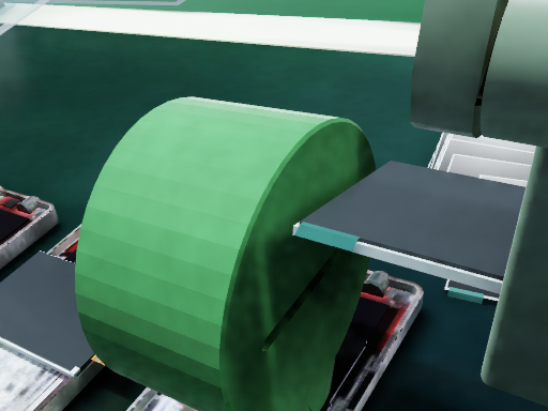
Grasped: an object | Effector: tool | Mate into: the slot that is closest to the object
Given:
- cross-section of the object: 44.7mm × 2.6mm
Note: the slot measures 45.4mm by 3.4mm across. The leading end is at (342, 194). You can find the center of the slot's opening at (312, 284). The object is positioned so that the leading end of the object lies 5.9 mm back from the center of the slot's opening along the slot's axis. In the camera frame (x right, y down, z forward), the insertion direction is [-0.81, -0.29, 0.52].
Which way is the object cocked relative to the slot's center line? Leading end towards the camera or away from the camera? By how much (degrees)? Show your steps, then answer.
If it were straight, the object would be seen about 69° from end-on
It's seen about 69° from end-on
Its tail end leans 69 - 69 = 0°
So: 0°
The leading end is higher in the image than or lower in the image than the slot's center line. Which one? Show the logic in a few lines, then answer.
Leading end at (342, 194), slot at (312, 284)
Gap along the axis ≈ 5.9 mm
Pushed straight in, it lands at (316, 188)
Its miss has a component of 94.0 px up in the image
Scale that way ≈ 4.66 px/mm
Offset = 94.0 / 4.66 = 20.2 mm
So: higher
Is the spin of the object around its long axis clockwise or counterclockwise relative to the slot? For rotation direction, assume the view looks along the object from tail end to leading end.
clockwise
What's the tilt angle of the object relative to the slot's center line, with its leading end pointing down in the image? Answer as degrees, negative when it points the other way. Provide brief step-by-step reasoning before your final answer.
Leading end at (342, 194)
20 mm back along its center line: (442, 216)
If it were straight, that would be at (443, 214)
The difference has a component of 1.8 px down in the image
At about 5.57 px/mm, that's 1.8 / 5.57 = 0.3 mm
Its tail end leans asin(0.3 / 20) = 1° that way, so its leading end points up in the image
So: -1
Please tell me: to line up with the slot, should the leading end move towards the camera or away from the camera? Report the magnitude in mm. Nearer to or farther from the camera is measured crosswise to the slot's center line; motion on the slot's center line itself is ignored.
12.5 mm away
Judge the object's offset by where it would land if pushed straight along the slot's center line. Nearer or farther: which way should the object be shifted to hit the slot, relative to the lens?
Farther
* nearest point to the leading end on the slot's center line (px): (336, 291)
